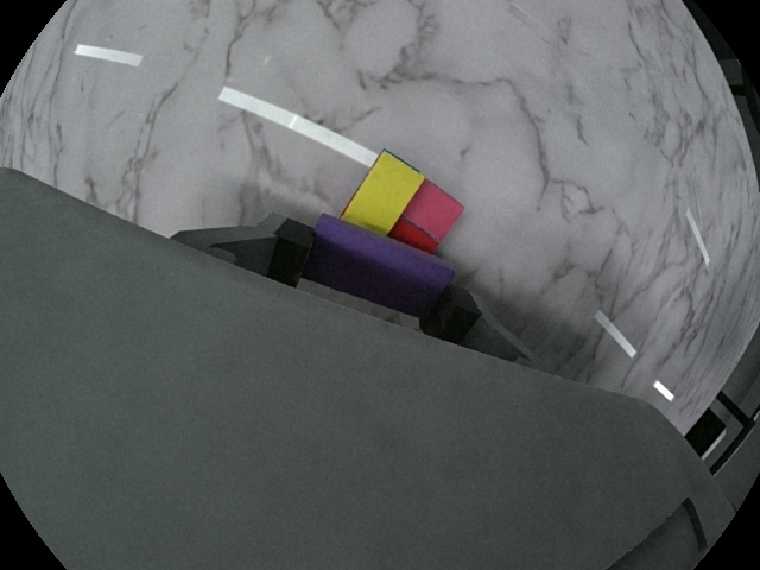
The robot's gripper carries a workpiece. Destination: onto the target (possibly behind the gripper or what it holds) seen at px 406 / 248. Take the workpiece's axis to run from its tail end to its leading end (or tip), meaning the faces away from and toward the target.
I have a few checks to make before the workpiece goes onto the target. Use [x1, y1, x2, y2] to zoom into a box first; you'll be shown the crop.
[280, 150, 480, 350]
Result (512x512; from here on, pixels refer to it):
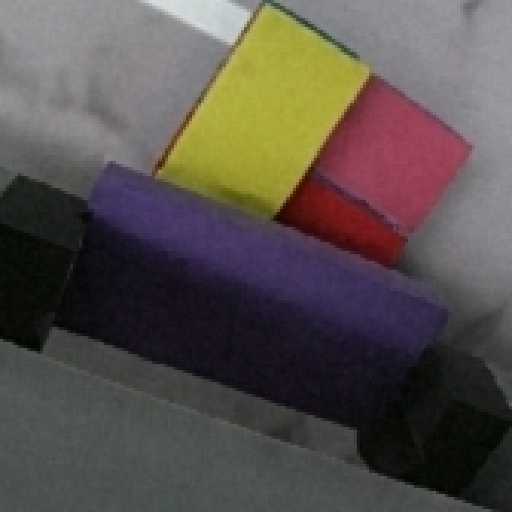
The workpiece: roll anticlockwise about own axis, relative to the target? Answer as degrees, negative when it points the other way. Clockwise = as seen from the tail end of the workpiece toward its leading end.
9
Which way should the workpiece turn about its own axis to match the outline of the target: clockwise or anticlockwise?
clockwise
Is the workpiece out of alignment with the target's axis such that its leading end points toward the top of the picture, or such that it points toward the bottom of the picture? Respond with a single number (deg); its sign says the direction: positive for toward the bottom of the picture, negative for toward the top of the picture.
-8
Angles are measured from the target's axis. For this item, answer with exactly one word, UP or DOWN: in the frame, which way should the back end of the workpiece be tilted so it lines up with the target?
UP
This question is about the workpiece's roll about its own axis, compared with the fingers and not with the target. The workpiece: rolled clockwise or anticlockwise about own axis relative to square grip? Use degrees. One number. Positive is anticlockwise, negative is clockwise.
1
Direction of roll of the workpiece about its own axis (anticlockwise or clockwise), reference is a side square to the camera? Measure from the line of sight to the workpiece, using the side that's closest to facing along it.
clockwise
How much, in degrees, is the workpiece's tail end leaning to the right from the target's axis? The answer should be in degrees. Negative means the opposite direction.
0
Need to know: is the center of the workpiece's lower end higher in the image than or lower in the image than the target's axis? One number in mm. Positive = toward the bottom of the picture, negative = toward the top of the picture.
-4
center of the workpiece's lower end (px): x=248, y=292
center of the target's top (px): x=324, y=251
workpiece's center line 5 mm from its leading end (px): x=249, y=311
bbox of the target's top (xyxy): [234, 166, 411, 330]
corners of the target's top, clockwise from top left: x=299, y=166, x=411, y=240, x=346, y=330, x=234, y=263
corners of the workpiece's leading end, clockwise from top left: x=106, y=157, x=437, y=288, x=366, y=406, x=56, y=299
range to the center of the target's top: 12.7 cm
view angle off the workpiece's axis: 26°
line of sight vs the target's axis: 17°
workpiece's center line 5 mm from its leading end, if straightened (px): x=249, y=305
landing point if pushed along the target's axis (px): x=241, y=227
